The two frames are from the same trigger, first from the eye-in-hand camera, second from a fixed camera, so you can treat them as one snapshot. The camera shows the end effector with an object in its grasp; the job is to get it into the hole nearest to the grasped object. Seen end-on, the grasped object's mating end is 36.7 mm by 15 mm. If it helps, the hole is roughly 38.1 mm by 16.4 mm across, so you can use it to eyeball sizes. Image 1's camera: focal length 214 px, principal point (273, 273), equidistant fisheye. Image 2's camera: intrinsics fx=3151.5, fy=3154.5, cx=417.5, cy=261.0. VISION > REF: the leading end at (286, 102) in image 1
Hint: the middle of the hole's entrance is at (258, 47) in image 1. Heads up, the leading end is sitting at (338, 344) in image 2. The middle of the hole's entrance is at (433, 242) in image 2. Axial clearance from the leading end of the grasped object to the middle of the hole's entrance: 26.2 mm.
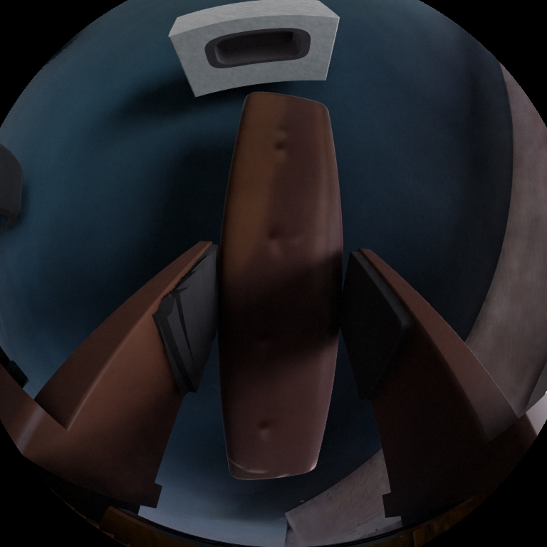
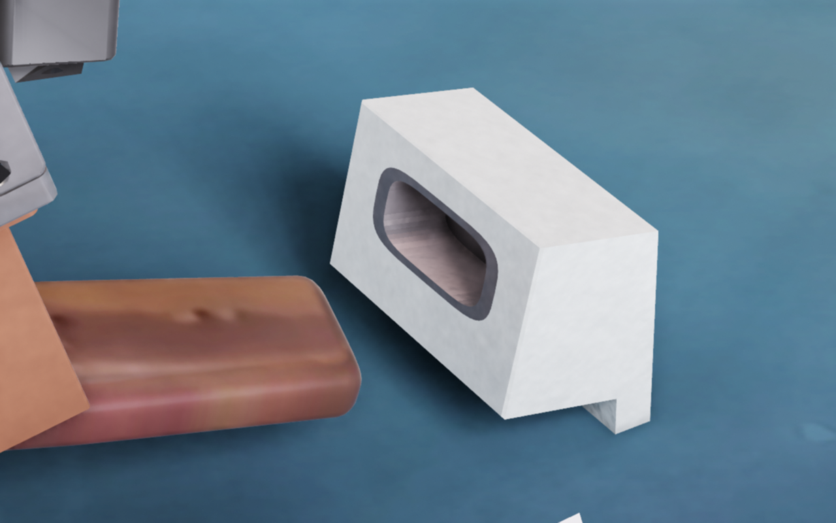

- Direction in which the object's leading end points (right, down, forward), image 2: [0.91, -0.05, 0.41]
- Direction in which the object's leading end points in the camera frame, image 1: [0.04, -1.00, 0.01]
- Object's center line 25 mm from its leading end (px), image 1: (285, 145)
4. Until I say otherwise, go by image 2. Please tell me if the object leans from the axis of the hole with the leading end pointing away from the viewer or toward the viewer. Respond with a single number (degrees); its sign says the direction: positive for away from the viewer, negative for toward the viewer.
-10
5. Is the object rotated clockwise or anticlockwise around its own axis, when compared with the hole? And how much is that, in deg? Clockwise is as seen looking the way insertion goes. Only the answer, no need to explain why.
Clockwise, 11°
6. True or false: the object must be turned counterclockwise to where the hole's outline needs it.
True
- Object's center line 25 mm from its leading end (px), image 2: (227, 351)
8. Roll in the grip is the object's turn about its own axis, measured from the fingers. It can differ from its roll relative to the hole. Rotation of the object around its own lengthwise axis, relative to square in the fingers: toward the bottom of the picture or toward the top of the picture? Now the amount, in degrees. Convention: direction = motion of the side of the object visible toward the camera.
Down, 12°
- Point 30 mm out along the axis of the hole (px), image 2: (318, 259)
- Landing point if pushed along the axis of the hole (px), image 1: (276, 72)
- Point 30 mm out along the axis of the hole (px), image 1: (268, 79)
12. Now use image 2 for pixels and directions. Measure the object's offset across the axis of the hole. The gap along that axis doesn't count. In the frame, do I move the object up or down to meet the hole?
up
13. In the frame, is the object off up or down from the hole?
down
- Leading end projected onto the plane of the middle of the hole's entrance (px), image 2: (438, 328)
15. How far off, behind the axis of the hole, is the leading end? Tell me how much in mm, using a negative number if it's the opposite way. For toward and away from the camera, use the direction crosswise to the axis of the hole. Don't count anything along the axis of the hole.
3.1
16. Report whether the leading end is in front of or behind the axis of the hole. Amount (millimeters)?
Behind, 3.1 mm
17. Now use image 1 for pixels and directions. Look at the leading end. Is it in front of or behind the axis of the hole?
Behind
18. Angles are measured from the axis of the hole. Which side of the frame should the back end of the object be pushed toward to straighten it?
Right
